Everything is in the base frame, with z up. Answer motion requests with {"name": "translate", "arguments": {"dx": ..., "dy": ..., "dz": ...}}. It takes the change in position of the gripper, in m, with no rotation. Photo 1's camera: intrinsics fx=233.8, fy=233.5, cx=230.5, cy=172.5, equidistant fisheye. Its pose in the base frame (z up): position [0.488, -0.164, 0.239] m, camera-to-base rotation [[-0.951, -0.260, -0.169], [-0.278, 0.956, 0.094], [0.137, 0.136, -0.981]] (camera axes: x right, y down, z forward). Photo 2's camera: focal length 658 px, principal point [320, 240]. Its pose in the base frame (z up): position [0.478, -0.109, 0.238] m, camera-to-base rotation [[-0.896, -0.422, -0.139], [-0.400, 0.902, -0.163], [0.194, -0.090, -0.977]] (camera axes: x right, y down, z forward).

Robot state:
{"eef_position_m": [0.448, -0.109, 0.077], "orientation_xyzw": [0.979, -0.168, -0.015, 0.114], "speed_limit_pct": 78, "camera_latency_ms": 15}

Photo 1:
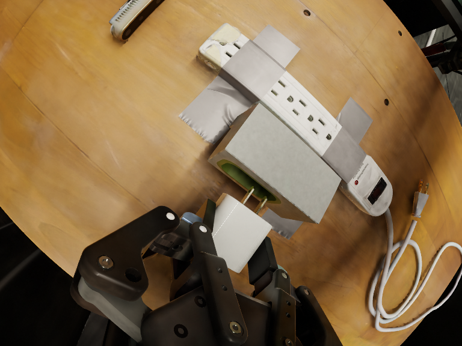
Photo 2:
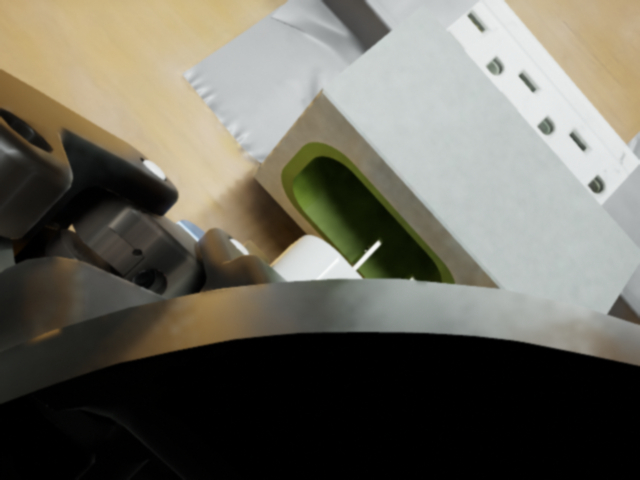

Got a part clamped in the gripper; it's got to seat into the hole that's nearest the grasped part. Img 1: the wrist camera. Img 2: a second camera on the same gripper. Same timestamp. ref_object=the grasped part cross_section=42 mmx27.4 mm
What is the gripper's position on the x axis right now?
0.448

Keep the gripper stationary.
{"name": "translate", "arguments": {"dx": 0.000, "dy": 0.000, "dz": 0.000}}

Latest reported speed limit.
78%
